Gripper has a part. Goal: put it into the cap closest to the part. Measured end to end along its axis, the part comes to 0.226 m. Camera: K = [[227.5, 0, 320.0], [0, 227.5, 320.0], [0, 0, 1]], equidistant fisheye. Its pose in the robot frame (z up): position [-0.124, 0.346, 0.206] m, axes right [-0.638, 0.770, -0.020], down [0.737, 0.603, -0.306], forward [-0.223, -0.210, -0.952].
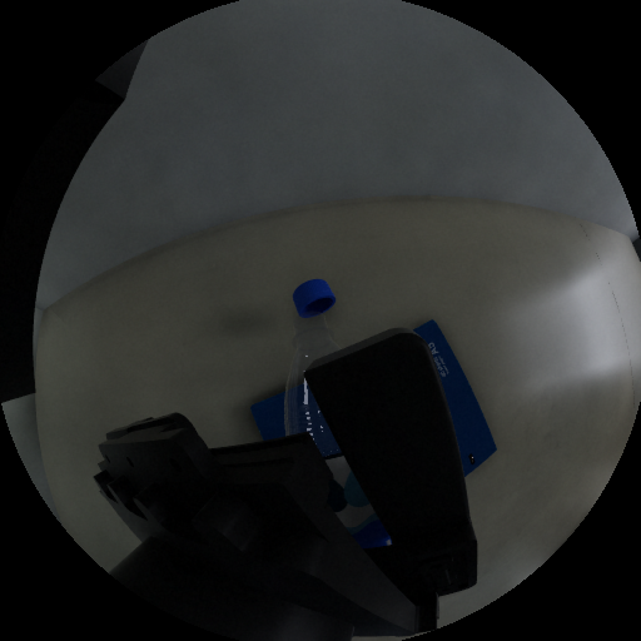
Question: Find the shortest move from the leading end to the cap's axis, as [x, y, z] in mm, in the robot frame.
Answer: [-9.2, 4.6, 2.2]
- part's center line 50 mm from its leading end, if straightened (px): [335, 381]
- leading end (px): [309, 321]
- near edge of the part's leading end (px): [305, 312]
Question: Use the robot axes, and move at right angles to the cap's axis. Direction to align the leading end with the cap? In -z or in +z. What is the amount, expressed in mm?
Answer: Unclear from this view: probably between 4.0 mm -z and 6.0 mm +z. A closer look or another angle would help.
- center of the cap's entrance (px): [317, 307]
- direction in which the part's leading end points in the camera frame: [-0.22, -0.81, 0.55]
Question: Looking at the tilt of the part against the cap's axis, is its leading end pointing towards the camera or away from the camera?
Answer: away
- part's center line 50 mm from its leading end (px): [323, 381]
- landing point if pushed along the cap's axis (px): [305, 313]
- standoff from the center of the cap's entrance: 7.2 mm
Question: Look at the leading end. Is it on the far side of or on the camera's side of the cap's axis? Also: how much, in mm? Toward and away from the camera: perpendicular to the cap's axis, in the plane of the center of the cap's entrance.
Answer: Can't tell exactly from this view: somewhere between 7.0 mm to the camera's side and 4.0 mm to the far side. A closer look or another angle would help.
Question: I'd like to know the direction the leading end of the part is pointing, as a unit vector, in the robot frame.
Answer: [-0.57, -0.77, -0.27]
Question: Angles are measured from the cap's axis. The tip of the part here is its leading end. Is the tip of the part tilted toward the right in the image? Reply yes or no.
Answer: yes
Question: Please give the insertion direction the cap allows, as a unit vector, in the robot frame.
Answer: [-0.46, -0.89, -0.06]
